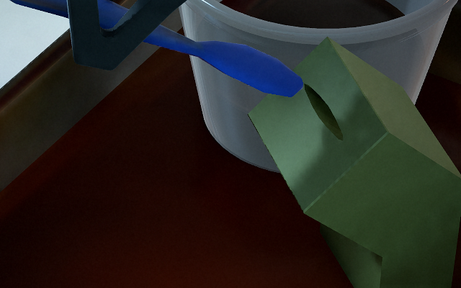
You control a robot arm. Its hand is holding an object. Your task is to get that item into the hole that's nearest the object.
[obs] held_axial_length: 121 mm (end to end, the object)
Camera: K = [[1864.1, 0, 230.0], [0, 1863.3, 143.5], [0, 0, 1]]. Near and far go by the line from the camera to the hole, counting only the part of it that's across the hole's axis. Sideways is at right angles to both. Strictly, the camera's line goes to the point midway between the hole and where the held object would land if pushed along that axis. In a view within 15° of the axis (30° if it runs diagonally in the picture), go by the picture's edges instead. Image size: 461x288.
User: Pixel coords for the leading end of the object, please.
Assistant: [300, 82]

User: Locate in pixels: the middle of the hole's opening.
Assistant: [323, 111]

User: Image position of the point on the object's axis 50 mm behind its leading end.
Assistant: [179, 40]

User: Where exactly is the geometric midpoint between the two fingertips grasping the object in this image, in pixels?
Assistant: [84, 41]

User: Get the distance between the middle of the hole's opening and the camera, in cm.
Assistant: 71.0 cm

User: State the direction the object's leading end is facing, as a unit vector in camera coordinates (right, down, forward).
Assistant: [0.88, 0.29, 0.39]

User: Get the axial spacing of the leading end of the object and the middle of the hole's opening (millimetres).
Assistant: 25 mm

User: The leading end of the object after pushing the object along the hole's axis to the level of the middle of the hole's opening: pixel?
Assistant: [340, 108]

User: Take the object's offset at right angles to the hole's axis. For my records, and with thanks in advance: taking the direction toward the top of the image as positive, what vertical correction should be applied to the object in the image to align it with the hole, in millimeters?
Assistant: -4 mm

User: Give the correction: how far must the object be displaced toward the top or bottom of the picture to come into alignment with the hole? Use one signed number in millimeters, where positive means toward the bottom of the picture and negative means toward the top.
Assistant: +4 mm

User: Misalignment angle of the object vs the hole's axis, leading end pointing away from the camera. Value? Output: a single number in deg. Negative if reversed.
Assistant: -19

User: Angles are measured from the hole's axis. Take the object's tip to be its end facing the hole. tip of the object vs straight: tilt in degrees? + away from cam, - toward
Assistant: -19°

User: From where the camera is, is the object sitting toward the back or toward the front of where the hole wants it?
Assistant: front

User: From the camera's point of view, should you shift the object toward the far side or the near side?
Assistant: The far side
